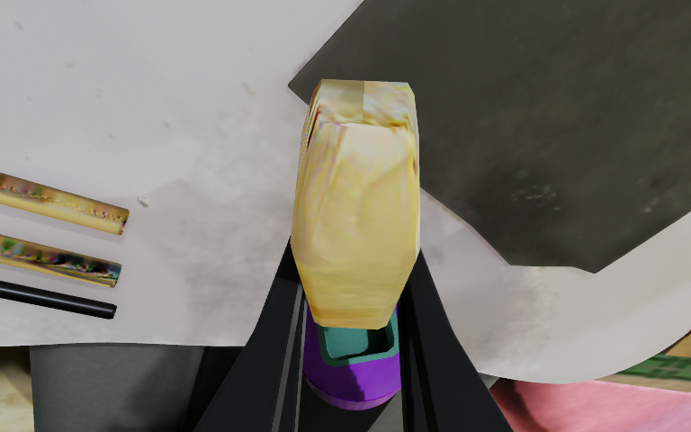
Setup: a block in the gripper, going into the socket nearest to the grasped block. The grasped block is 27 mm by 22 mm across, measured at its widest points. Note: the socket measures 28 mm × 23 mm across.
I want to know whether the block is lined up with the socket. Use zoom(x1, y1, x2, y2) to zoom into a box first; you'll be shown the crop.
zoom(200, 90, 490, 380)
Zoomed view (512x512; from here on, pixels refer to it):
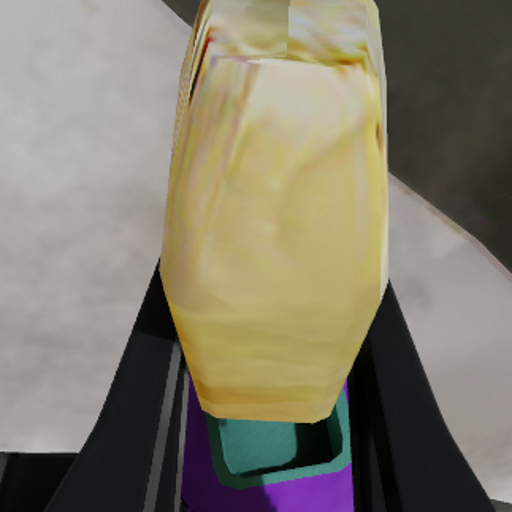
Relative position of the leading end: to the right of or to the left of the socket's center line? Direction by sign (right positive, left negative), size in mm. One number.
-3.1
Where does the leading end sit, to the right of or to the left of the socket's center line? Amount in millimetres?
left, 3.1 mm
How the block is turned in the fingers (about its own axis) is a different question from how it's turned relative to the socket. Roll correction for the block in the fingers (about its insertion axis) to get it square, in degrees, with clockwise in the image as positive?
-2°
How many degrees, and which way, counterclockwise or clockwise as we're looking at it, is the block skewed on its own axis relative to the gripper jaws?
2 degrees clockwise
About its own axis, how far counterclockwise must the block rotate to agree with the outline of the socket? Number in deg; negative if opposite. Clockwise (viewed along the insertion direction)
13
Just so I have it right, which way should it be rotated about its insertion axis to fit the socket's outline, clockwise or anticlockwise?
Anticlockwise
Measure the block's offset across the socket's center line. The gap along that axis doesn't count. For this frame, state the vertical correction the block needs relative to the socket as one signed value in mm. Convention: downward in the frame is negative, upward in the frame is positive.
-3.5 mm
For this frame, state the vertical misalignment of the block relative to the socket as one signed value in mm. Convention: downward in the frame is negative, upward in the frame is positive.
+3.5 mm
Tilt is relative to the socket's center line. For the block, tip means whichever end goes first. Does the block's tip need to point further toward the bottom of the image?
Yes
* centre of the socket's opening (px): (278, 420)
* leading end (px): (267, 366)
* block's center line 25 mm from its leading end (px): (269, 331)
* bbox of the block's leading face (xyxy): [196, 310, 335, 425]
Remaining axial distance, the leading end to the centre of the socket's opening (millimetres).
Hard to tell from nearly end-on: roughly 26 to 46 mm. A side view would settle it.
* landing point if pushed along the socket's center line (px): (265, 405)
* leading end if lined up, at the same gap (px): (283, 383)
